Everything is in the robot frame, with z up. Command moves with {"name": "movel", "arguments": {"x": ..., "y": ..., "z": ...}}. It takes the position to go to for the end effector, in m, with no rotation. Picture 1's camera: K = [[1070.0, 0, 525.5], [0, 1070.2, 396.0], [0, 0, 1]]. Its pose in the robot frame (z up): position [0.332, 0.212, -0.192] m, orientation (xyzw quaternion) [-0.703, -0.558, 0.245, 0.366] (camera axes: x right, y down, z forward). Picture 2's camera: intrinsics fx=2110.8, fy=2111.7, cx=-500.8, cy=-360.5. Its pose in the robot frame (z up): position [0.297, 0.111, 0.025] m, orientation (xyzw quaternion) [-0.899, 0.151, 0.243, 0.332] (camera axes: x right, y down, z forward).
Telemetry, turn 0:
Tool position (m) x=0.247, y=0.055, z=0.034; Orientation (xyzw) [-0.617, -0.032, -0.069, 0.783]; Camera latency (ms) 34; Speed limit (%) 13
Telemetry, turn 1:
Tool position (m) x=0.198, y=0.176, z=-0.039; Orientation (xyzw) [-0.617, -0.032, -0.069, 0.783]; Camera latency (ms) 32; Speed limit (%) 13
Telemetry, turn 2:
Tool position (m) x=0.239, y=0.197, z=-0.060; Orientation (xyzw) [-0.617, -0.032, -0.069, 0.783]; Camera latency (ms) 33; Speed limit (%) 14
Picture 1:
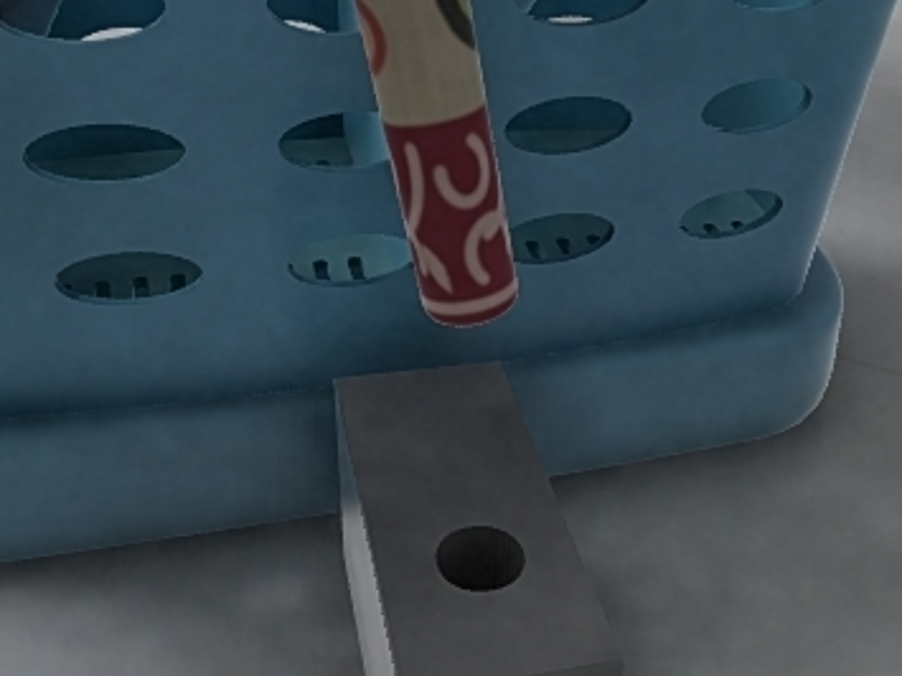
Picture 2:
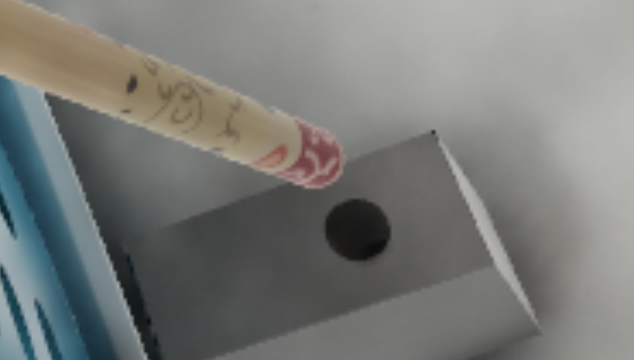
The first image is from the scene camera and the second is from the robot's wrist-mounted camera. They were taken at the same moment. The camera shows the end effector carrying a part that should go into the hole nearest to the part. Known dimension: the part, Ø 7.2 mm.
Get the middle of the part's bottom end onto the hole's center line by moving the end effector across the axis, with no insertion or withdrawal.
{"name": "movel", "arguments": {"x": 0.237, "y": 0.199, "z": -0.060}}
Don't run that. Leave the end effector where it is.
{"name": "movel", "arguments": {"x": 0.239, "y": 0.197, "z": -0.060}}
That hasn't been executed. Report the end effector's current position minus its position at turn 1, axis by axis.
x=0.041, y=0.021, z=-0.021
